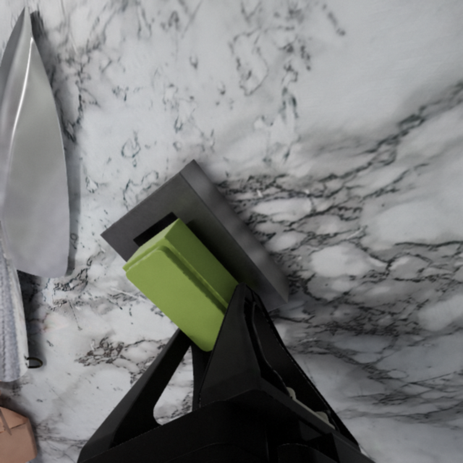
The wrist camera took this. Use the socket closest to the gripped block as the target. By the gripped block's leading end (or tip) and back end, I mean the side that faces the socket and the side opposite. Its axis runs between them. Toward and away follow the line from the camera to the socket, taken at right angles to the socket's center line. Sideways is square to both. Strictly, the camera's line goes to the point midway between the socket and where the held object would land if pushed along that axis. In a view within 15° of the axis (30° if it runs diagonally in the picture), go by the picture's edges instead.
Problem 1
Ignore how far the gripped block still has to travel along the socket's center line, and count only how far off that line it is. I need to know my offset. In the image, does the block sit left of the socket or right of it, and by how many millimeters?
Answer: Right of it, 6.4 mm
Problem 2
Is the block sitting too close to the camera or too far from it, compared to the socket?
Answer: Too close
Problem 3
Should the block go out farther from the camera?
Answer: Yes
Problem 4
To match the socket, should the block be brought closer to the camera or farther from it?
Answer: Farther
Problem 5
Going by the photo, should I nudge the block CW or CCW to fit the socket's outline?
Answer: Nudge it 2° CW.
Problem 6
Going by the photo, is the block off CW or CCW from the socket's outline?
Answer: It's off 2° CCW.
